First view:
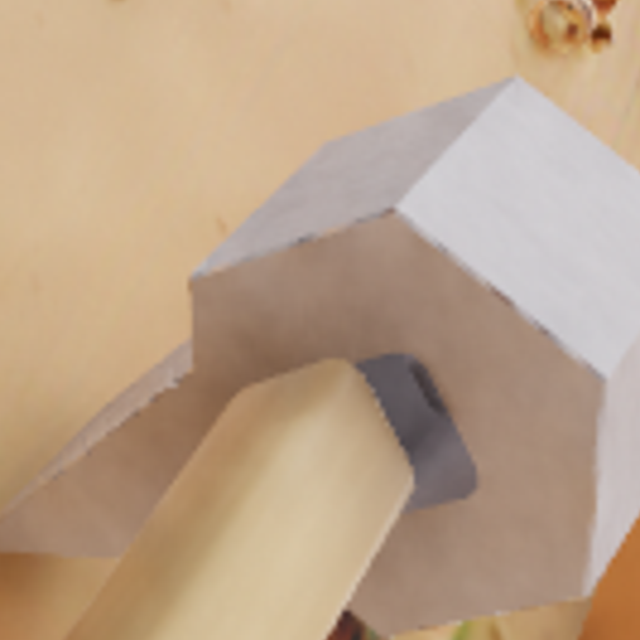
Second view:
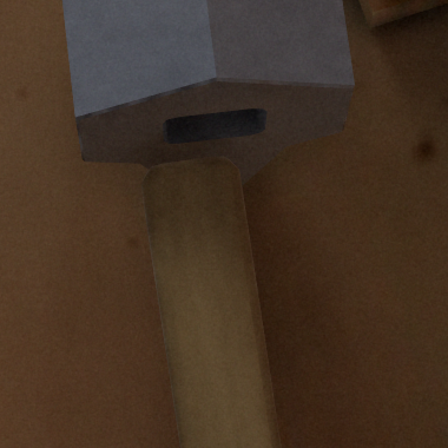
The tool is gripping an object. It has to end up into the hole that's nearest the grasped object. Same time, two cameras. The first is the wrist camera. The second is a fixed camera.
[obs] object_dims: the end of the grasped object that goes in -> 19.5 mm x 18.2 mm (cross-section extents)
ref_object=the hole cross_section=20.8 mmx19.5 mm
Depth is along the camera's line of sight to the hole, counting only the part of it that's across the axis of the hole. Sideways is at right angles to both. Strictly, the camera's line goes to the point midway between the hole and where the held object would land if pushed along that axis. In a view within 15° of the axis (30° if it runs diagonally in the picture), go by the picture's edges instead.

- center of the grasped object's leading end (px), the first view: (330,431)
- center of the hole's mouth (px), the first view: (387,437)
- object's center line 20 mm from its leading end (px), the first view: (275,517)
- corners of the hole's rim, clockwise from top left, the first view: (287,382), (415,345), (489,493), (361,523)
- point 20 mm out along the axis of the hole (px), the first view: (319,523)
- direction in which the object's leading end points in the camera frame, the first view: [0.41, -0.57, 0.71]
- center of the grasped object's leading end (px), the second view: (188,173)
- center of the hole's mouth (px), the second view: (214,126)
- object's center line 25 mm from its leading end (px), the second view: (206,292)
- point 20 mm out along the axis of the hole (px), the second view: (227,223)
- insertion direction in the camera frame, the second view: [-0.12, -0.95, 0.28]
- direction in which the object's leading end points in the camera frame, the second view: [-0.14, -0.91, 0.39]
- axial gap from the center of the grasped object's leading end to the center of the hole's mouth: 8.9 mm
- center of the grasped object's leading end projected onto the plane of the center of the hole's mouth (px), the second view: (183,130)
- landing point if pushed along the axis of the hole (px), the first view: (361,394)
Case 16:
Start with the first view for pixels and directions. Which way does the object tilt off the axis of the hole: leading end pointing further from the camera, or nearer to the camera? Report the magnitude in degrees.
5° further
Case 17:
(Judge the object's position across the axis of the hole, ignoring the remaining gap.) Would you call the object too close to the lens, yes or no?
Yes
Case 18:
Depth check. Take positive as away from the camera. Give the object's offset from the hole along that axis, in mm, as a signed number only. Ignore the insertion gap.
-2.5
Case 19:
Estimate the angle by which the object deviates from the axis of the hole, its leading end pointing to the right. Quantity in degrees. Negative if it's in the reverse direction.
-4
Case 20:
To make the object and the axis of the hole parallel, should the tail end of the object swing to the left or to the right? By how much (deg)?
4° left
